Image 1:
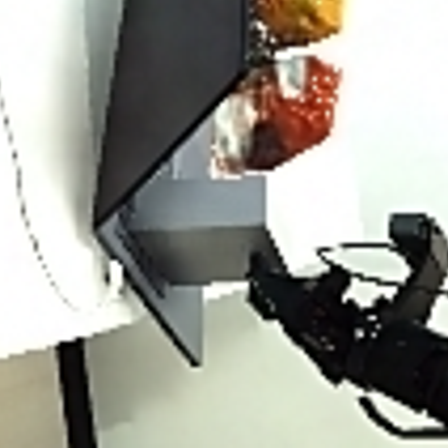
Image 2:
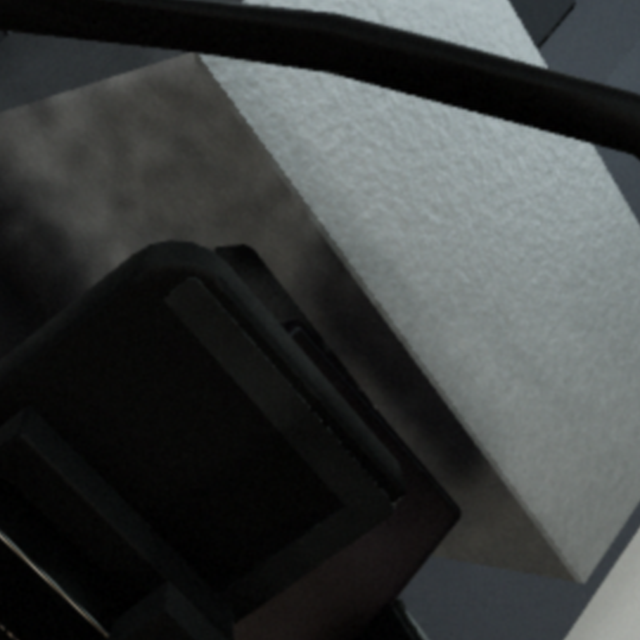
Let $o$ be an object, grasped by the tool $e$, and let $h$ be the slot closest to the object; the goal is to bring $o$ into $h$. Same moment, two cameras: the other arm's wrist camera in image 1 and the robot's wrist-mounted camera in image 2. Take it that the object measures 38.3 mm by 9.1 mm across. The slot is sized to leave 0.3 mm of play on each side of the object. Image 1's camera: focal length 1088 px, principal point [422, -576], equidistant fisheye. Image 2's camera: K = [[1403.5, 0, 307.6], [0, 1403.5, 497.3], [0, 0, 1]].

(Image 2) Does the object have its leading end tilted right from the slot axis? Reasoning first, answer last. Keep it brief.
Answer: Leading end at [371, 417]
10 mm back along its center line: [326, 470]
If it were straight, that would be at [329, 470]
The difference has a component of 2.6 px left
At about 7.45 px/mm, that's 2.6 / 7.45 = 0.3 mm
Its tail end leans asin(0.3 / 10) = 2° that way, so its leading end points right
Final answer: yes

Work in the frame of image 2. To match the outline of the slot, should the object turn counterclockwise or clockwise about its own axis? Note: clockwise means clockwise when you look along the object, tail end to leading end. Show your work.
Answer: Across its leading end, its midline runs from [284, 315] to [451, 511]
Matched to the slot, that would run from [292, 315] to [442, 509]
So it's rolled about 6° counterclockwise
Final answer: clockwise

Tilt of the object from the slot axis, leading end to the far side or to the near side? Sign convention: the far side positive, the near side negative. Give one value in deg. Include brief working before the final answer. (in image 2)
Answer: Leading end at [371, 417]
10 mm back along its center line: [326, 470]
If it were straight, that would be at [329, 470]
The difference has a component of 1.6 px to the far side
At about 2.75 px/mm, that's 1.6 / 2.75 = 0.6 mm
Its tail end leans asin(0.6 / 10) = 3° that way, so its leading end points to the near side
Final answer: -3
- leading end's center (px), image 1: [265, 264]
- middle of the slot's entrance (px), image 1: [251, 255]
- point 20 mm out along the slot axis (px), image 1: [251, 279]
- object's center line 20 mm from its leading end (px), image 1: [263, 287]
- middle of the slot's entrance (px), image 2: [311, 351]
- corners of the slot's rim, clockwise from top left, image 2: [209, 247], [249, 243], [408, 450], [366, 446]
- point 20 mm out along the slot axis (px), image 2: [225, 457]
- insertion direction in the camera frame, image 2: [0.58, -0.74, 0.35]
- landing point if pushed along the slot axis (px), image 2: [383, 401]
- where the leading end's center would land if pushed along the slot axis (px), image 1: [265, 260]

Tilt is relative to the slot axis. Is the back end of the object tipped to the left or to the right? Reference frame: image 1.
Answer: left

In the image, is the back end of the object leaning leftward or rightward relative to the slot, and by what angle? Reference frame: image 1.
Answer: Leftward, 4°
